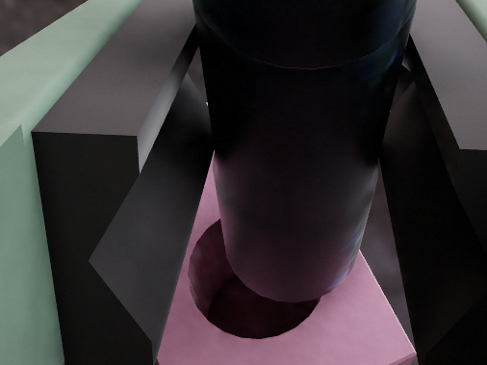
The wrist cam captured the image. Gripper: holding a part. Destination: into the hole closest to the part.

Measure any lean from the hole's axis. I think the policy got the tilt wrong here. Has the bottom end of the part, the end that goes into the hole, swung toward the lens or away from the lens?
toward
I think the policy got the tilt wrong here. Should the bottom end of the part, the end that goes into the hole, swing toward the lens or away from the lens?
away
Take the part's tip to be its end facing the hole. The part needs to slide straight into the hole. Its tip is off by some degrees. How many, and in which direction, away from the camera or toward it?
2.1 degrees, toward the camera.
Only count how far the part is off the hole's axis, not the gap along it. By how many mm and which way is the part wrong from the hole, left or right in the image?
6.5 mm right
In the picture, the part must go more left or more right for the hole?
More left
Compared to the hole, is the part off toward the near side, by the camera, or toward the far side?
Toward the far side, 4.0 mm.
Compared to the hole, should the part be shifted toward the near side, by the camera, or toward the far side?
Toward the near side, 4.0 mm.
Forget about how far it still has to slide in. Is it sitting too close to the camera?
No
